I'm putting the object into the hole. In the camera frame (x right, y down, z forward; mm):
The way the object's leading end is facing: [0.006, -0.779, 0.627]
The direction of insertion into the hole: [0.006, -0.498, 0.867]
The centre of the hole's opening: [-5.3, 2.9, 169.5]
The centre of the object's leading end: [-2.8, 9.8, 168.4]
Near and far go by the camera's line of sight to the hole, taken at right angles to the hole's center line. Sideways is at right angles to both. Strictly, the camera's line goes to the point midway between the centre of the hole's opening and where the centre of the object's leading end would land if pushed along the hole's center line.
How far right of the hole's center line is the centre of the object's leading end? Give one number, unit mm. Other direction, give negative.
2.9
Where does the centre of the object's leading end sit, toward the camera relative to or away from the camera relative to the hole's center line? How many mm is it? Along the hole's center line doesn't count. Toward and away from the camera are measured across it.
5.2 mm away
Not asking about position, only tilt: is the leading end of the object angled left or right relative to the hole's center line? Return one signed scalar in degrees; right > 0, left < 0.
-1
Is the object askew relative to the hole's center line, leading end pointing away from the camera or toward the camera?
Toward
